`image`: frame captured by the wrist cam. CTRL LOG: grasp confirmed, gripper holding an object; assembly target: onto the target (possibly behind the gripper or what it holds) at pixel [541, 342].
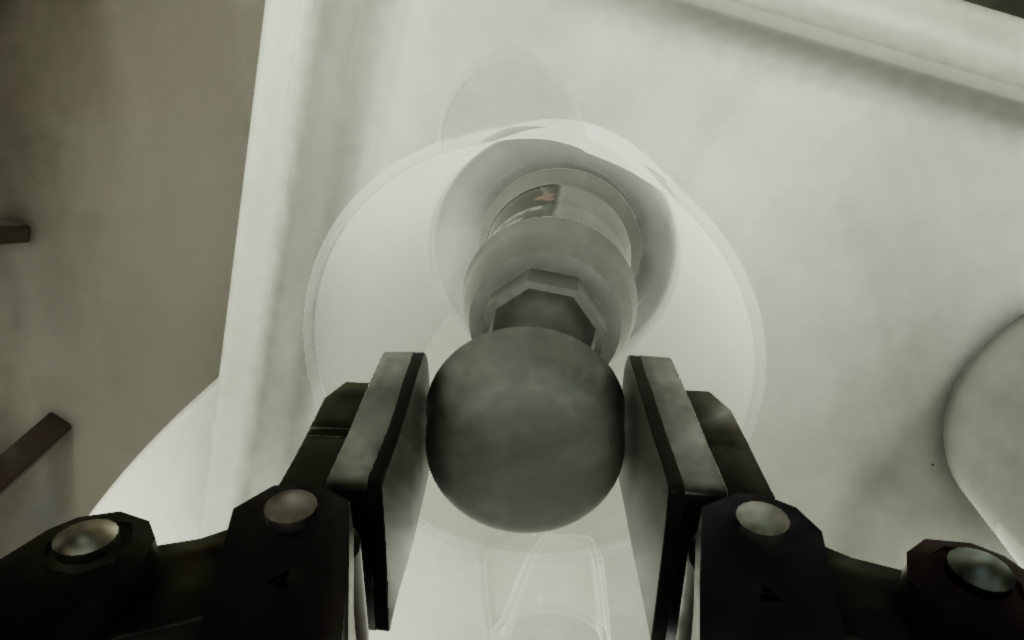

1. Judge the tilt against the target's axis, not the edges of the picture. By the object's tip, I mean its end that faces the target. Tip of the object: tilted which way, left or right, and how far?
5° to the left
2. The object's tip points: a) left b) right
a
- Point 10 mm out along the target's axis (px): [536, 363]
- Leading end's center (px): [525, 418]
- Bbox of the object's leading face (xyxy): [426, 327, 625, 499]
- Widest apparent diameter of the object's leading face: 200 px
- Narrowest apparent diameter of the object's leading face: 172 px
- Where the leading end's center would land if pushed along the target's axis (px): [540, 342]
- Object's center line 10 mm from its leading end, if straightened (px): [518, 451]
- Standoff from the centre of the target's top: 30.5 mm
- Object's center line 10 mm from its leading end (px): [524, 454]
